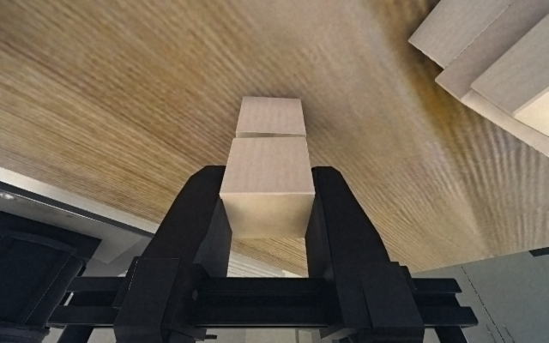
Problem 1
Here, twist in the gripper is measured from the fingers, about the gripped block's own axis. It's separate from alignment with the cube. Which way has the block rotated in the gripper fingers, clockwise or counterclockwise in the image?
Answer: Counterclockwise
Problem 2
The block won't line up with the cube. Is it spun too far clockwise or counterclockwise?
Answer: It's spun 4° too far counterclockwise.
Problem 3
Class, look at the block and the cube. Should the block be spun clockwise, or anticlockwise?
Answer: clockwise
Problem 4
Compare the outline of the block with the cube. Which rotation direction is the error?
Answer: Counterclockwise
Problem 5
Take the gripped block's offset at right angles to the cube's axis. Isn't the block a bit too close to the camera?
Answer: Yes
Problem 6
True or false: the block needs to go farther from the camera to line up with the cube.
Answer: True
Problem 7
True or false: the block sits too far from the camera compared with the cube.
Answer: False
